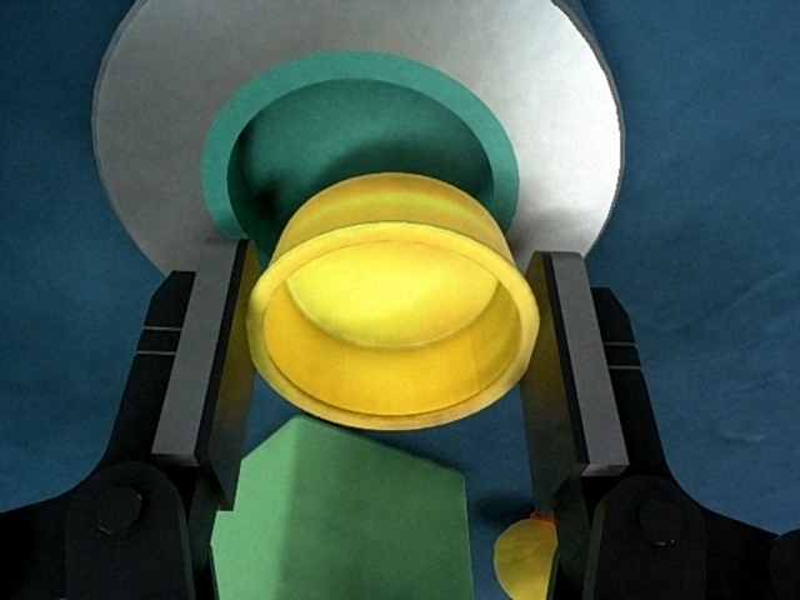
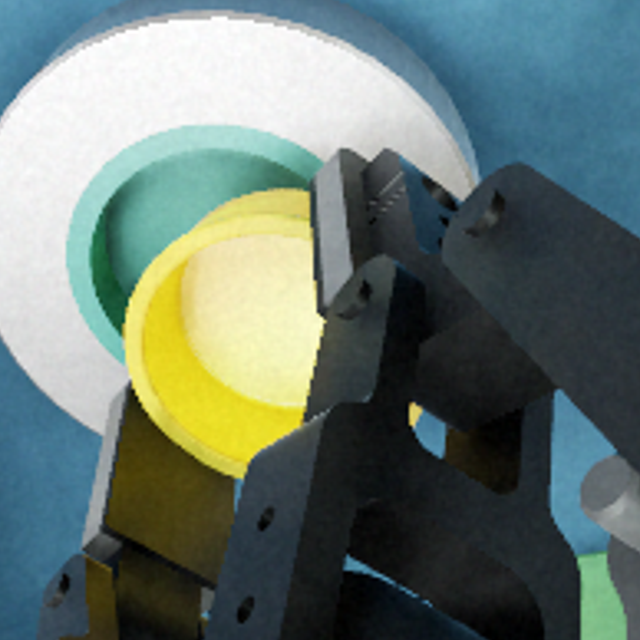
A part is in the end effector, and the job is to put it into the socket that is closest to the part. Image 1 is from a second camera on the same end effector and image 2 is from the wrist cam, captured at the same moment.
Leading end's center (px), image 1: (392, 268)
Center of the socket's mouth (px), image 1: (361, 200)
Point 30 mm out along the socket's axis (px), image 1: (351, 335)
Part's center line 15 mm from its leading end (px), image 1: (392, 327)
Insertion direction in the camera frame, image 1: [0.01, -0.74, 0.67]
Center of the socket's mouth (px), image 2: (221, 275)
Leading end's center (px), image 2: (291, 305)
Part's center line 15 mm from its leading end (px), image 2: (277, 349)
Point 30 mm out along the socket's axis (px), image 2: (193, 374)
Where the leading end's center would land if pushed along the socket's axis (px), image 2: (293, 288)
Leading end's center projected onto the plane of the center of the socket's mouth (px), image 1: (393, 248)
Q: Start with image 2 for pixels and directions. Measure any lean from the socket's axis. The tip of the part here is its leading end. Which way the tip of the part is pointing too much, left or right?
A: It points too much to the right.
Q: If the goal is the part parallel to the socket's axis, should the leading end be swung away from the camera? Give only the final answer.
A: No
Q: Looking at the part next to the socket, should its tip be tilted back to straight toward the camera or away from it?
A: Its tip should be tilted back toward the camera.
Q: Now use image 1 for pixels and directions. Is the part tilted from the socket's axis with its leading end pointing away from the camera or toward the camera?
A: Away
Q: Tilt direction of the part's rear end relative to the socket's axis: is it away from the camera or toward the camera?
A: Toward
